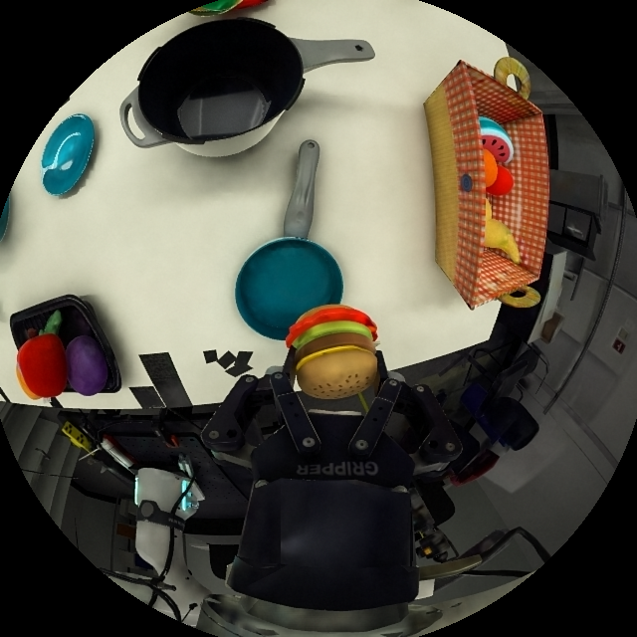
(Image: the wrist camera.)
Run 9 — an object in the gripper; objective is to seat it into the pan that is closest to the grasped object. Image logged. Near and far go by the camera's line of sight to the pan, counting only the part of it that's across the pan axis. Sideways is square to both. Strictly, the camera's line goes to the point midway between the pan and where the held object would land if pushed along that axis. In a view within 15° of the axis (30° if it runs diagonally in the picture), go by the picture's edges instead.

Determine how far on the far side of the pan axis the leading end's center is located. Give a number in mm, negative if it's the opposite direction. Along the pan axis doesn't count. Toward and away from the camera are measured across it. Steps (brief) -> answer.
Leading end at (327, 324), pan at (290, 293)
Gap along the axis ≈ 47.2 mm
Pushed straight in, it lands at (315, 302)
Its miss has a component of 18.4 px further from the camera
Scale that way ≈ 0.85 px/mm
Offset = 18.4 / 0.85 = 21.6 mm
So: 21.6

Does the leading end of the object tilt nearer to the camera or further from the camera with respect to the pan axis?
nearer

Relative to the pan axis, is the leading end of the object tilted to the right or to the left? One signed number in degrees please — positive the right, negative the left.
14

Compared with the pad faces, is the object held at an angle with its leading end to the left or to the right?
left
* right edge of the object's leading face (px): (359, 315)
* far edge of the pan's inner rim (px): (311, 333)
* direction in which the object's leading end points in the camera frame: [-0.14, -0.80, 0.59]
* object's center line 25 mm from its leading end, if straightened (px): (336, 339)
